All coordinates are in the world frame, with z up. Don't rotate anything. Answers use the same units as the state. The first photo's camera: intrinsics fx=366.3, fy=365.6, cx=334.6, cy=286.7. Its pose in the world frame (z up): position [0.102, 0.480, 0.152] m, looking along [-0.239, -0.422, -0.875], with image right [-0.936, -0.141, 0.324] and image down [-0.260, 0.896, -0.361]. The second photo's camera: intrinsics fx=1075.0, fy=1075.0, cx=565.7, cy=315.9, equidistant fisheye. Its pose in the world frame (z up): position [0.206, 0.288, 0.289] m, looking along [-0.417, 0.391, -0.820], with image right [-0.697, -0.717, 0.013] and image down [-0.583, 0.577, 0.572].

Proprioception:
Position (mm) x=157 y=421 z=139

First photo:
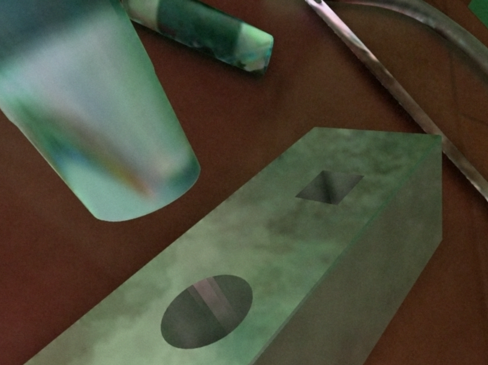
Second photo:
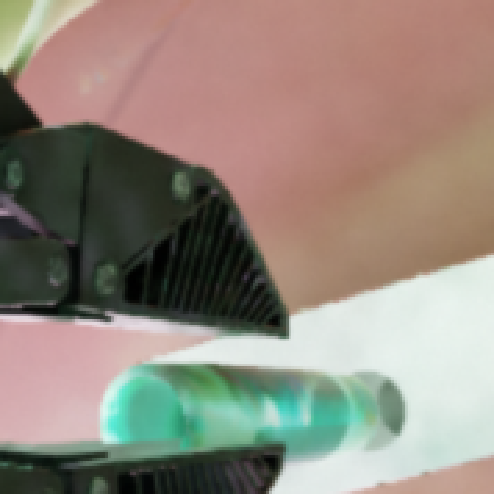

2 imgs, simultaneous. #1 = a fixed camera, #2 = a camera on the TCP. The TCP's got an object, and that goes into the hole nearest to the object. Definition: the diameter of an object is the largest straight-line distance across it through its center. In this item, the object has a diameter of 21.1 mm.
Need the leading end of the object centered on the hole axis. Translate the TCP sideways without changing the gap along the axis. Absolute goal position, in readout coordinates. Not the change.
x=159 y=424 z=139

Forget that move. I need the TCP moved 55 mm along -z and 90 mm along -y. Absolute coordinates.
x=157 y=331 z=84
